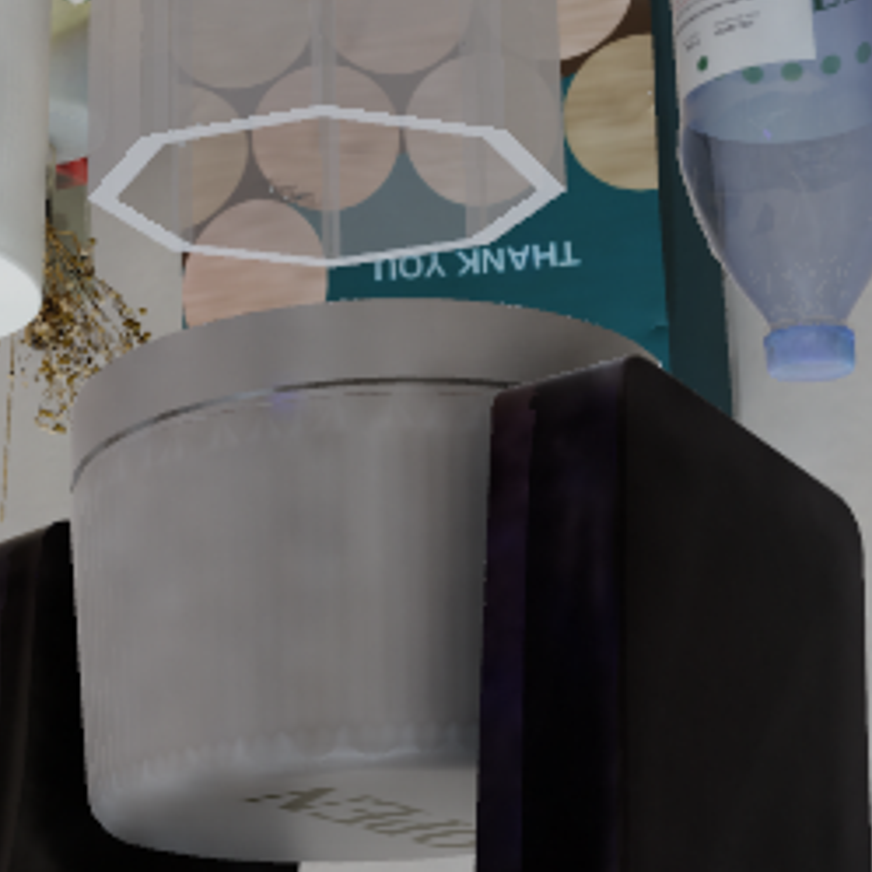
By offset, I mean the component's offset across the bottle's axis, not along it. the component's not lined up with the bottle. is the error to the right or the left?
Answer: to the right
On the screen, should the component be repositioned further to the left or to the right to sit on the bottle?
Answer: It should be repositioned further to the left.
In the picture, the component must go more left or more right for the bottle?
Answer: More left
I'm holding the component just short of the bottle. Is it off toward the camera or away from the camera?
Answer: It's off toward the camera.
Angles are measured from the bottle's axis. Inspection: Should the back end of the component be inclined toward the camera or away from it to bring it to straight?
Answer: The back end should be inclined 5° away from the camera.
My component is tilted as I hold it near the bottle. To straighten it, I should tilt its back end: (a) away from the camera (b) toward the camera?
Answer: a
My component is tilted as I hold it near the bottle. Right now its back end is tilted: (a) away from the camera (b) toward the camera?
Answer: b
